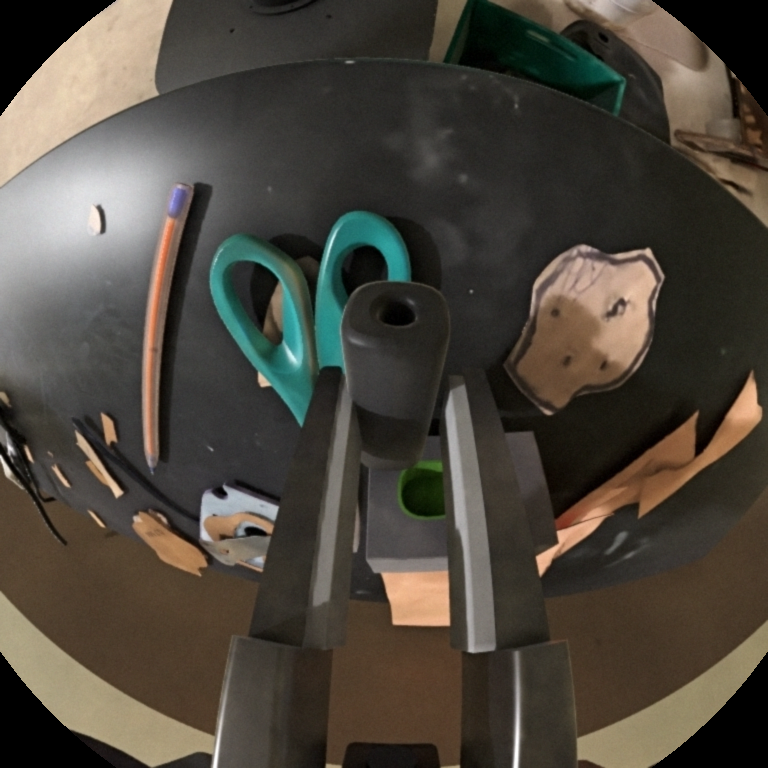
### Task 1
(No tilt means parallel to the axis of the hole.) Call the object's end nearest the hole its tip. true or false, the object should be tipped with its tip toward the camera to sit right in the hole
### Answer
true

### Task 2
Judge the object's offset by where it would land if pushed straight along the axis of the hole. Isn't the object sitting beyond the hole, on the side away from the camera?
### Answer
Yes

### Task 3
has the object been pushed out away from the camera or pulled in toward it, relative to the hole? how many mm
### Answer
pushed out away from the camera, 6 mm

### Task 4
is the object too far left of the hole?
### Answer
yes

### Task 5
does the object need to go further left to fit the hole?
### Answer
no

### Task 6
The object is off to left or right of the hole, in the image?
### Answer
Left

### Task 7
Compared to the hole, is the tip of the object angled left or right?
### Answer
Left.

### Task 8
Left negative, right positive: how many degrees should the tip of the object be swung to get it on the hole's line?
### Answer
4°
